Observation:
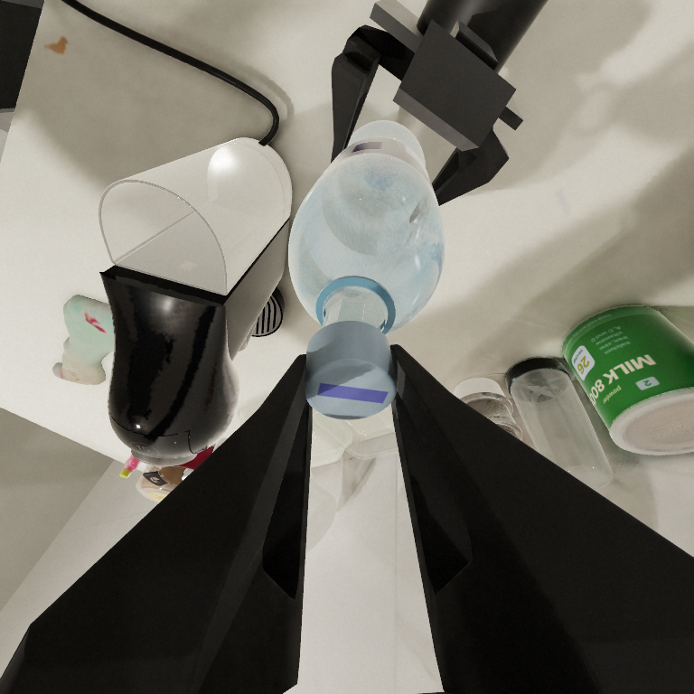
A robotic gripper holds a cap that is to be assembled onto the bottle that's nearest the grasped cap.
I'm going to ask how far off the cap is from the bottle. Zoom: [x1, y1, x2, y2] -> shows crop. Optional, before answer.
[290, 250, 420, 380]
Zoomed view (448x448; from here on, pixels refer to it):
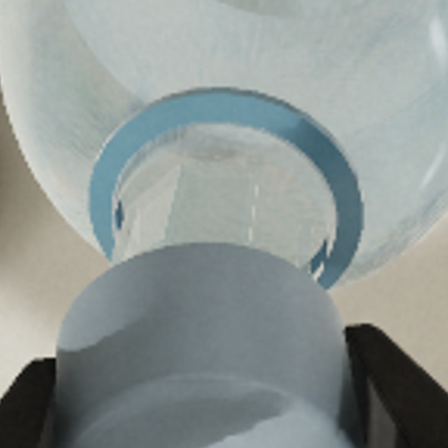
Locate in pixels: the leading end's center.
(201, 359)
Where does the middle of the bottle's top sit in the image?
(204, 322)
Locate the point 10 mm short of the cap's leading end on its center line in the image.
(206, 433)
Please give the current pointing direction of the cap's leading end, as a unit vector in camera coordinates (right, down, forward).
[-0.04, -0.66, 0.75]
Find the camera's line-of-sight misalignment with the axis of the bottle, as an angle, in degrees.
42 degrees
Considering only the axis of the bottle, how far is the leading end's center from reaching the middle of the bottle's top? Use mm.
7.7 mm
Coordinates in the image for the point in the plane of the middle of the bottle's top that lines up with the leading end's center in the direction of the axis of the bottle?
(210, 308)
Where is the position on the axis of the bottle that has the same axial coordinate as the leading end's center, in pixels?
(195, 372)
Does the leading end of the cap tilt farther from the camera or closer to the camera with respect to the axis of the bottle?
farther
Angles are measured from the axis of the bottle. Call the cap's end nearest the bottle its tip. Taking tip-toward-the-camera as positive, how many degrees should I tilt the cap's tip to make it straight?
2 degrees
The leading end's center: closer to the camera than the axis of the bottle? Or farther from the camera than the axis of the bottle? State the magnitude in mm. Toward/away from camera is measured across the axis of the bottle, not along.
closer, 2.1 mm
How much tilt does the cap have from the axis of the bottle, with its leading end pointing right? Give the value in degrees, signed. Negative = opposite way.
-9
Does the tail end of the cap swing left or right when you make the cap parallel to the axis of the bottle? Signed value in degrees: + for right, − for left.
-9
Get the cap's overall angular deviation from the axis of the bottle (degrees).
9 degrees
